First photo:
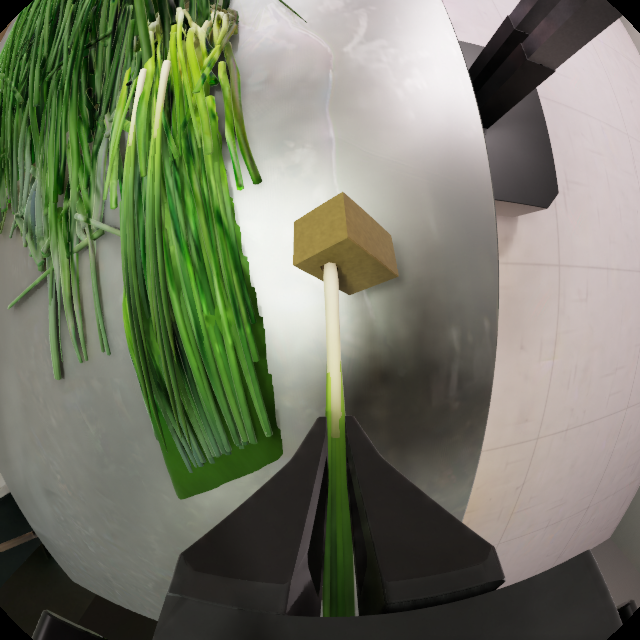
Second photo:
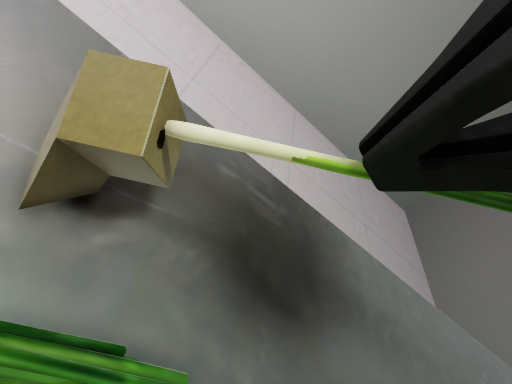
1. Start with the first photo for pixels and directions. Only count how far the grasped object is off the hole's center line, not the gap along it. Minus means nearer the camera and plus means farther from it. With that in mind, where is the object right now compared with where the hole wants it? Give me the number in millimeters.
-5.5 mm
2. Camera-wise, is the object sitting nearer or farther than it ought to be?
nearer
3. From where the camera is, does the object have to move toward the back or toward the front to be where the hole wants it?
back
